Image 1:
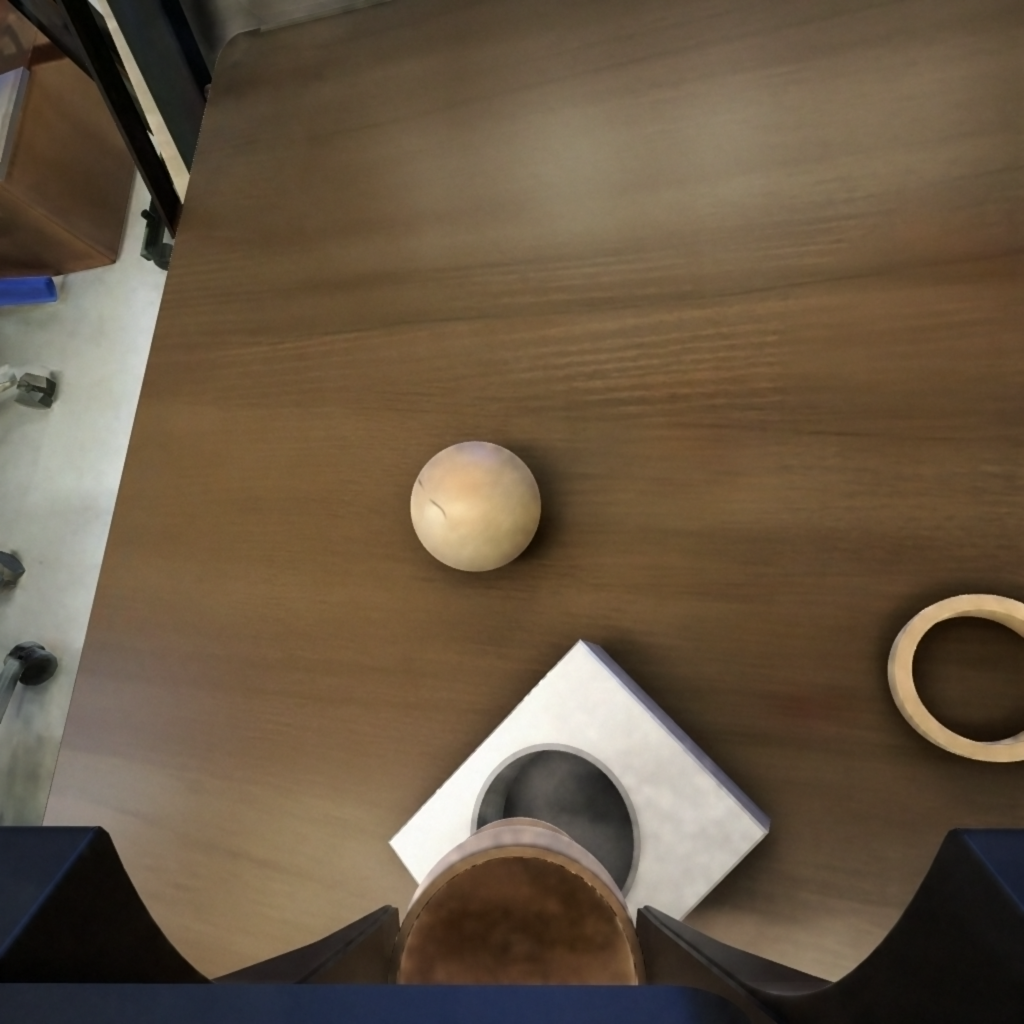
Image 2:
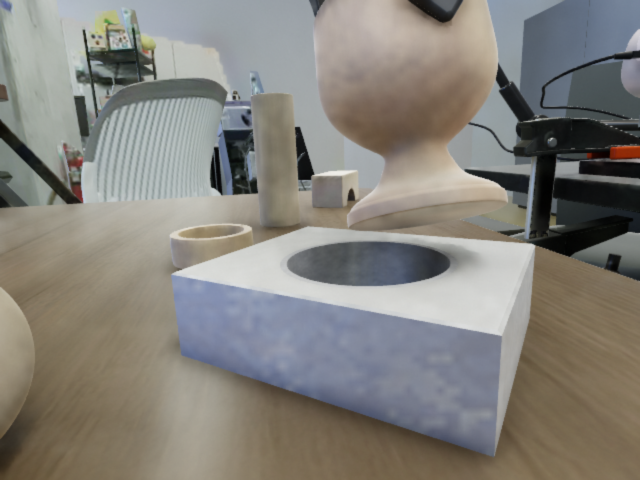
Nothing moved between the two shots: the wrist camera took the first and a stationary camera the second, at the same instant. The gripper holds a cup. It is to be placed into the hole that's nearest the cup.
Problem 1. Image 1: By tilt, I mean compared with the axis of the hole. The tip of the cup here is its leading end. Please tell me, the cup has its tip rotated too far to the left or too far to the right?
Too far to the left.
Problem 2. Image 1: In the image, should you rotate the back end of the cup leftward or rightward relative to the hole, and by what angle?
Leftward, 19°
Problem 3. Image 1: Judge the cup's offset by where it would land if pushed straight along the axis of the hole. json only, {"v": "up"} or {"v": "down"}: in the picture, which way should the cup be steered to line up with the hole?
{"v": "up"}
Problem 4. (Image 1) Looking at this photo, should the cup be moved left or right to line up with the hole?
It should be moved right.
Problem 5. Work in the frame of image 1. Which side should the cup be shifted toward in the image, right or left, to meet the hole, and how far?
Right, 6 mm
